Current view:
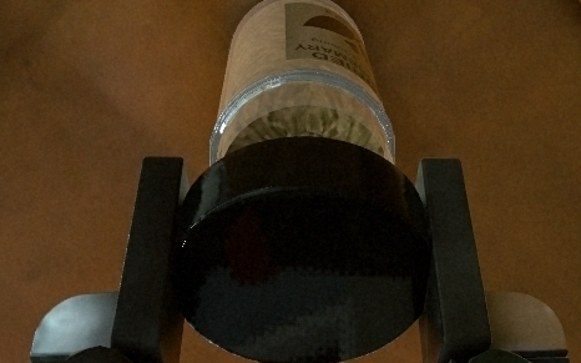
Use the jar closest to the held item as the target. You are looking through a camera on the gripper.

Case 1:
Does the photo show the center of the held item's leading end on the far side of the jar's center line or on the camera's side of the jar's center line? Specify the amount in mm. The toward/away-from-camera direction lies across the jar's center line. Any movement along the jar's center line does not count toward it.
camera's side, 7.2 mm

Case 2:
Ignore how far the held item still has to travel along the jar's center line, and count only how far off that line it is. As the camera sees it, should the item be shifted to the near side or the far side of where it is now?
the far side
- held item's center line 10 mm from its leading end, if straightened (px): [304, 265]
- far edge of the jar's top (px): [309, 261]
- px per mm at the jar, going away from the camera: 4.0
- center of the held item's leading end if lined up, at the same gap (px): [310, 267]
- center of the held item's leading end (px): [302, 233]
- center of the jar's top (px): [305, 184]
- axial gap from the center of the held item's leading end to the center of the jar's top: 32.3 mm

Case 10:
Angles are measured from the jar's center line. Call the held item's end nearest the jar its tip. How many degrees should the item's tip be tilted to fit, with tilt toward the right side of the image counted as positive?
-2°

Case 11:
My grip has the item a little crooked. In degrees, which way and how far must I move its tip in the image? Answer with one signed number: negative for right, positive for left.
2°

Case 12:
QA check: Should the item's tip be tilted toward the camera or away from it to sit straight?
The tip should be tilted 13° away from the camera.
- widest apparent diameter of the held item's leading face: 248 px
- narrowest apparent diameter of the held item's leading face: 180 px
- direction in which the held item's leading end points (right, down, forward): [-0.03, -0.60, 0.80]

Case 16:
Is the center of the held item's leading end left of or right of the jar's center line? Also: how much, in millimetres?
left, 1.0 mm
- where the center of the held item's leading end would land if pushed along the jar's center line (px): [298, 155]
